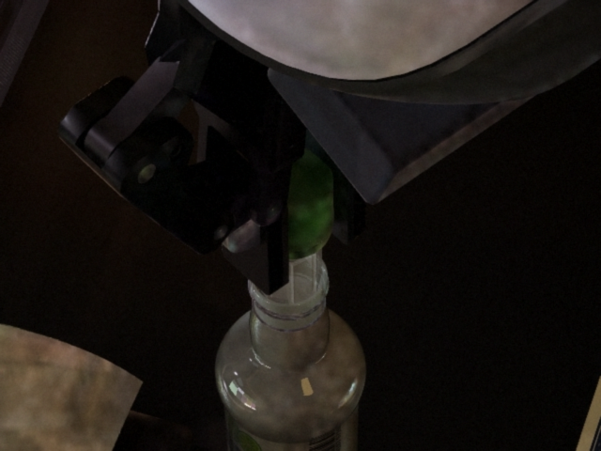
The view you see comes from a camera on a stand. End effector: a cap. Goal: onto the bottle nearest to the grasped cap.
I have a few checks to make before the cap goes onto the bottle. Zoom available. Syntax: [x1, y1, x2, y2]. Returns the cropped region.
[210, 140, 360, 290]
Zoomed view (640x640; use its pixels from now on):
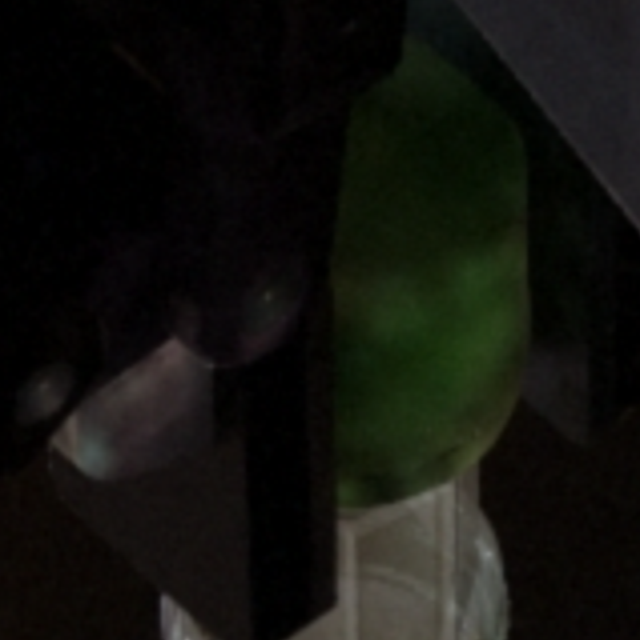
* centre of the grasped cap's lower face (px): (340, 366)
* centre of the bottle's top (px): (330, 421)
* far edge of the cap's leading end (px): (336, 225)
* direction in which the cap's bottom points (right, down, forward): [0.00, 0.61, 0.79]
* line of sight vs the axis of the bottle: 38°
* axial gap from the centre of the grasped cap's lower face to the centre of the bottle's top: 8.3 mm
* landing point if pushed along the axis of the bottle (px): (342, 440)

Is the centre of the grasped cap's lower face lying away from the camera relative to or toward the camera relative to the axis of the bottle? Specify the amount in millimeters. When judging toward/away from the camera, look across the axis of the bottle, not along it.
toward, 1.7 mm

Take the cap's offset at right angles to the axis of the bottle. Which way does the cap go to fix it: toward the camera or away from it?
Away from the camera, 1.7 mm.

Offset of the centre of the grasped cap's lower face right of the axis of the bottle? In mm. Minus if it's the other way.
+0.8
